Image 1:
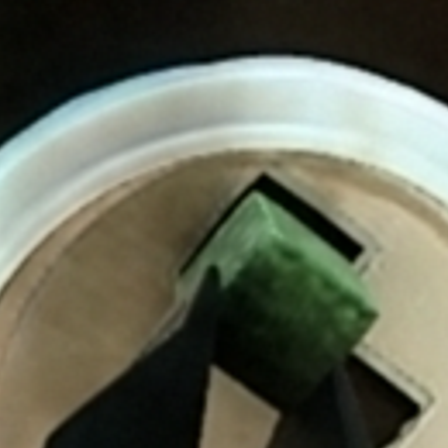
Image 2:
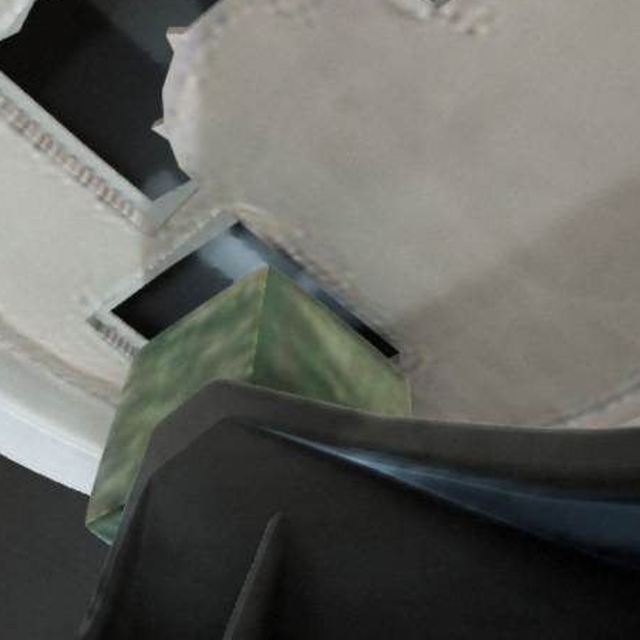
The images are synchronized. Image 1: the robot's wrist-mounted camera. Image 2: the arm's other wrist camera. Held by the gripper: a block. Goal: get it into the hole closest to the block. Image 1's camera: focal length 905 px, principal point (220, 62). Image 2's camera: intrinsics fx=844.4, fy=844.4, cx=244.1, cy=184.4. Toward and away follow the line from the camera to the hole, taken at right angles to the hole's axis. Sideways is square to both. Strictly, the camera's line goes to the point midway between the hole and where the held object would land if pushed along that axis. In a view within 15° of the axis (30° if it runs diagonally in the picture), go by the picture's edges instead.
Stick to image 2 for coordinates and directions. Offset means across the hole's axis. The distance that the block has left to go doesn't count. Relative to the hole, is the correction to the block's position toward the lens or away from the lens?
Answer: Away from the lens
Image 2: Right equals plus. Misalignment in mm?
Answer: 5 mm
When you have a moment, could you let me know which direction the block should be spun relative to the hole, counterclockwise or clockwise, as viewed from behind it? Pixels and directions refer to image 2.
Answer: Counterclockwise
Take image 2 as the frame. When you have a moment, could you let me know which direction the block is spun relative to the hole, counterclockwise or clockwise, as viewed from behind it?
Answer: Clockwise
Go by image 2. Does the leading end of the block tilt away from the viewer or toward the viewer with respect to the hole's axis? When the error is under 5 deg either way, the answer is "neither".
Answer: neither
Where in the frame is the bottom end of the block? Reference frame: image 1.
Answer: (263, 273)
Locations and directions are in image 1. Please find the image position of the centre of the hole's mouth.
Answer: (280, 260)
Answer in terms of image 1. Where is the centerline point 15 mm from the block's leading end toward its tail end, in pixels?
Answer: (272, 299)
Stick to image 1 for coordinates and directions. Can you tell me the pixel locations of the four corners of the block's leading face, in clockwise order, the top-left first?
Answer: (254, 185), (351, 262), (271, 357), (172, 284)
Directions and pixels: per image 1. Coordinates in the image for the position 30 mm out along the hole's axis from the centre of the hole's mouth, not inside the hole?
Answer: (308, 314)
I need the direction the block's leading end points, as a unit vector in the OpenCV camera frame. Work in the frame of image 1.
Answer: [-0.09, -0.15, 0.99]
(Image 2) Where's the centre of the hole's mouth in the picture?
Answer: (240, 340)
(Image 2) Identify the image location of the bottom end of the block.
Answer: (269, 361)
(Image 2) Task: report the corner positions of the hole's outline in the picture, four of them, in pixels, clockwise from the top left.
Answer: (82, 323), (225, 209), (408, 358), (252, 444)
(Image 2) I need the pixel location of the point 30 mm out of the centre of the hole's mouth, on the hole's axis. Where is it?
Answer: (201, 517)
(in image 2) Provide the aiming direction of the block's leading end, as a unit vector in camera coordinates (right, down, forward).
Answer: [0.12, -0.60, 0.79]
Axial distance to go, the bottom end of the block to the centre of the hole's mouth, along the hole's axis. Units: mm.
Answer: 4 mm
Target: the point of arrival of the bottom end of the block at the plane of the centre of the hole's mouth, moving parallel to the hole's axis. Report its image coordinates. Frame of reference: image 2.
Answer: (273, 341)
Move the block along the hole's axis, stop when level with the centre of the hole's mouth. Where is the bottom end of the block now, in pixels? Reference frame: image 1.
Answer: (260, 266)
